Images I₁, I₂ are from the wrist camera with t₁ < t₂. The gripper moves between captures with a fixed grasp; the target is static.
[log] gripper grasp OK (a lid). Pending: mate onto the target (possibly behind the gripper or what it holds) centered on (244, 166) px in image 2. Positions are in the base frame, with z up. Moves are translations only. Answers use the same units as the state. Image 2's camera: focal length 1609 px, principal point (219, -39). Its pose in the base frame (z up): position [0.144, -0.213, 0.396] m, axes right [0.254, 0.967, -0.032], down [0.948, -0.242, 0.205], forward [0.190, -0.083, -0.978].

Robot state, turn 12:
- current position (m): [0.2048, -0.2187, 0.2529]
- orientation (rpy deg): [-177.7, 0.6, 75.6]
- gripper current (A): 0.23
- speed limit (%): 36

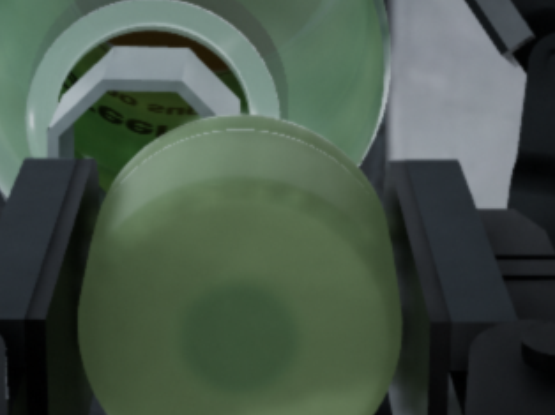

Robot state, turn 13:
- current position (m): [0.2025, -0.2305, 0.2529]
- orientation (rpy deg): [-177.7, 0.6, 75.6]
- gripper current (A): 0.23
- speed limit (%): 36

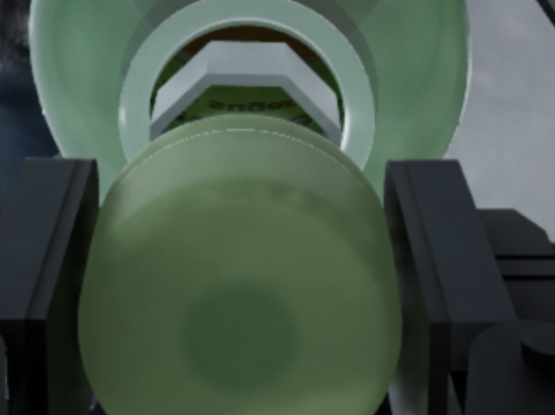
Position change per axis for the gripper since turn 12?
[-0.0023, -0.0118, 0.0000]
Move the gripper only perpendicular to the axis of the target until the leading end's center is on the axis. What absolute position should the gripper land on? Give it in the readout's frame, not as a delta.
[0.2039, -0.2311, 0.2529]
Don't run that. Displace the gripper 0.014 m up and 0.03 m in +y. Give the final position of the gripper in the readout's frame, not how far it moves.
[0.2025, -0.2005, 0.2669]
